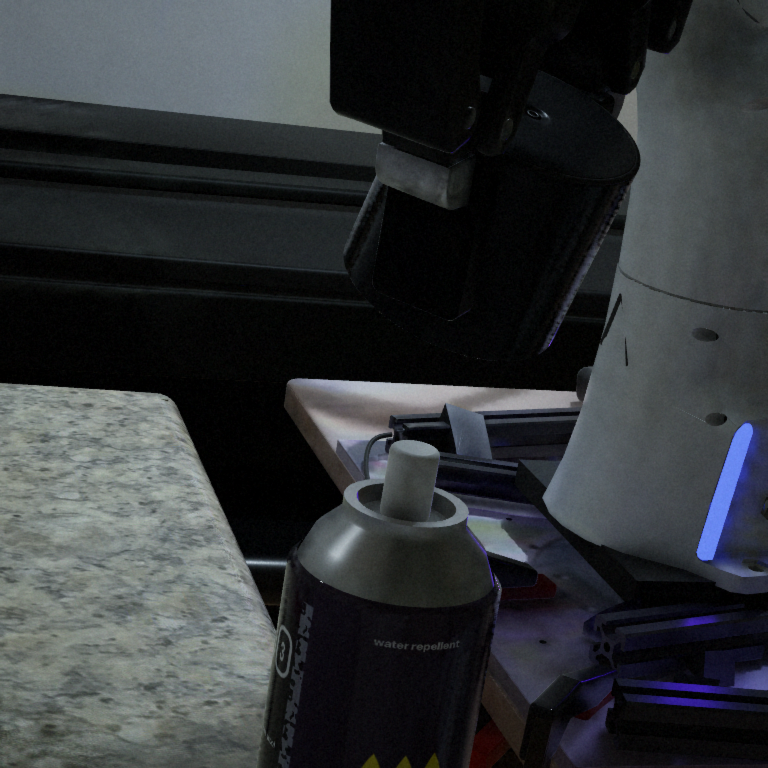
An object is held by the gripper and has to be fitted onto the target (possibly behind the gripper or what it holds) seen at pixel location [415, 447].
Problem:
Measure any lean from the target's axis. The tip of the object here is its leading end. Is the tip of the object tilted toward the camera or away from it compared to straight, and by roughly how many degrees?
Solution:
Away from the camera, 15°
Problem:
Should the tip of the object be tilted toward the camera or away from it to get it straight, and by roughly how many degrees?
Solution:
Toward the camera, 15°
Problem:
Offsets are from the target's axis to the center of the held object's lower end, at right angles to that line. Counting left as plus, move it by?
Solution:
1.8 mm
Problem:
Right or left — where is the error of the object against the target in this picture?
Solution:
Right
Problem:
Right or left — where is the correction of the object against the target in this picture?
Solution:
Left
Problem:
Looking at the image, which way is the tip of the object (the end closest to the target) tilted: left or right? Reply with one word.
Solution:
left
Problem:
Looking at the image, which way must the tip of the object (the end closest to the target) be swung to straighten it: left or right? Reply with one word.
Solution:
right
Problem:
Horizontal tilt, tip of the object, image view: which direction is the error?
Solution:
Left
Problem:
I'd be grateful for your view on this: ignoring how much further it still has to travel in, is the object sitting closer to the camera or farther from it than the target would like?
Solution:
closer
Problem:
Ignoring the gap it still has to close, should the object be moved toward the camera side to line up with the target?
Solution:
No
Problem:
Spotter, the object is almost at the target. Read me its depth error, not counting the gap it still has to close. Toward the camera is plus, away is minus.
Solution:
+2.0 mm
